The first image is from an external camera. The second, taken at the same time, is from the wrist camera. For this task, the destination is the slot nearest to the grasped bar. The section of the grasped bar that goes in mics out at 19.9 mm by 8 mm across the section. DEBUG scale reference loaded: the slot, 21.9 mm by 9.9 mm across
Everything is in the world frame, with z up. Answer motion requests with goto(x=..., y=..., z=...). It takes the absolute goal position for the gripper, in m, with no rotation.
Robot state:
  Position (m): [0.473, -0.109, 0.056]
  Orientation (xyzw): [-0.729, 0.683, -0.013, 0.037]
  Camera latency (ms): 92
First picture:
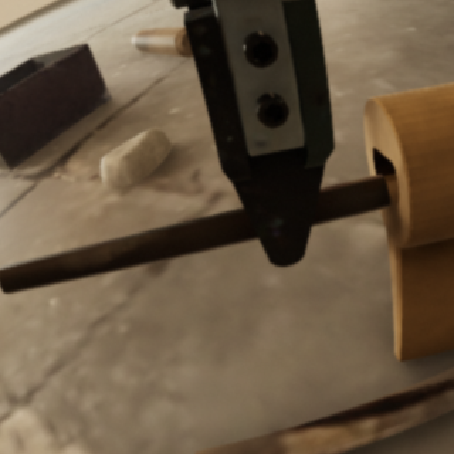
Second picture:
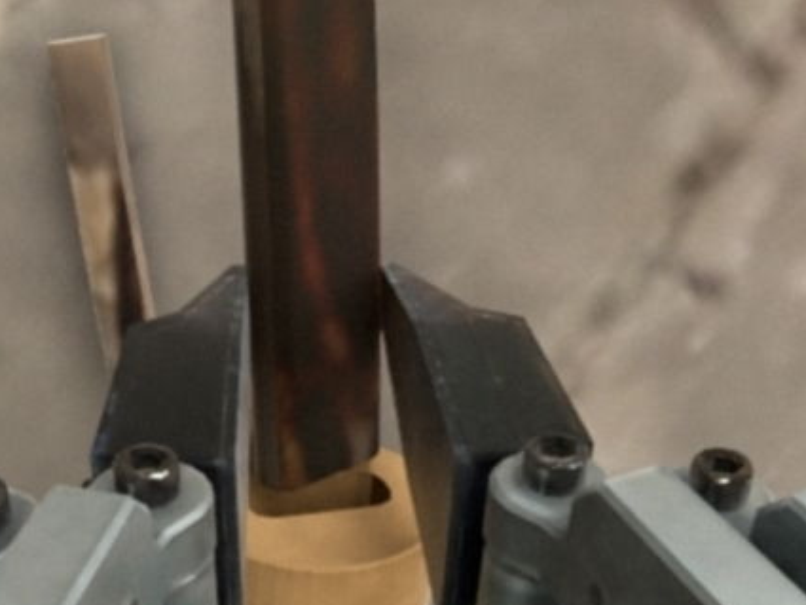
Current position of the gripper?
[0.473, -0.109, 0.056]
